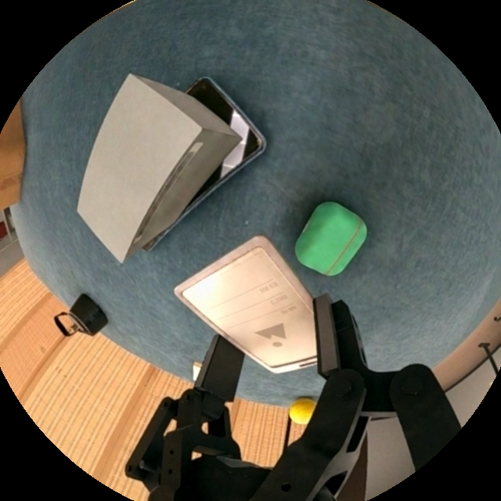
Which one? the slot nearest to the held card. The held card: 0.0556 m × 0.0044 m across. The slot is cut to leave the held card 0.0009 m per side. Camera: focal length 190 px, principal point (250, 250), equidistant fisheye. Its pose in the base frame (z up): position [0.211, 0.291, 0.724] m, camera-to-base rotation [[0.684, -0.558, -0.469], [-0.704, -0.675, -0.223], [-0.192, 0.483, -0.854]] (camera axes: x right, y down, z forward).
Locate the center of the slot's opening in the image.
(159, 199)
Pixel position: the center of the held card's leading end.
(208, 265)
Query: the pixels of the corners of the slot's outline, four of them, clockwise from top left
(189, 151), (196, 151), (142, 234), (135, 239)
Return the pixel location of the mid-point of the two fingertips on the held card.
(273, 332)
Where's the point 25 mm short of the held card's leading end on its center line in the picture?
(245, 303)
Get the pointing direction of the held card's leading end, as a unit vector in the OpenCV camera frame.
[-0.61, -0.73, -0.31]
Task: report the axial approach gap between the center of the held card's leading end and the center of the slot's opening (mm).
37.4
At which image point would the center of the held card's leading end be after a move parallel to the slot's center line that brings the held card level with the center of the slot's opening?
(145, 205)
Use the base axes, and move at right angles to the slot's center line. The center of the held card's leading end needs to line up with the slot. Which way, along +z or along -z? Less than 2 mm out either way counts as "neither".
-z
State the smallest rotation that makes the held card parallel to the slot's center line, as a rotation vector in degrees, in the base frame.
[-2, 0, 8]
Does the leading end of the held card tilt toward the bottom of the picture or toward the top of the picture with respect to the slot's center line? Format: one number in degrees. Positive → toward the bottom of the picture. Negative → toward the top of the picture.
-5
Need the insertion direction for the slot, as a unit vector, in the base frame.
[0.00, 1.00, 0.00]
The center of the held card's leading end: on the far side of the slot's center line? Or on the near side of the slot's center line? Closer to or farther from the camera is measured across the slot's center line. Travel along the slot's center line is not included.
near side
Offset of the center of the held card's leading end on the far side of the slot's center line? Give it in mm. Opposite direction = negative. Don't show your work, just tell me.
-10.5
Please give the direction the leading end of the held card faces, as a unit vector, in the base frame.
[0.14, 0.99, 0.03]
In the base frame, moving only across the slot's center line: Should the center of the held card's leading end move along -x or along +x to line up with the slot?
-x
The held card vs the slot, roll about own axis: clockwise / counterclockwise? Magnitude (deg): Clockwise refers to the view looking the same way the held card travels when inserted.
1° clockwise
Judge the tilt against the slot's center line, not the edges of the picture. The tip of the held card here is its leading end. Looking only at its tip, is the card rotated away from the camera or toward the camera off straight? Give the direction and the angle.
Toward the camera, 6°
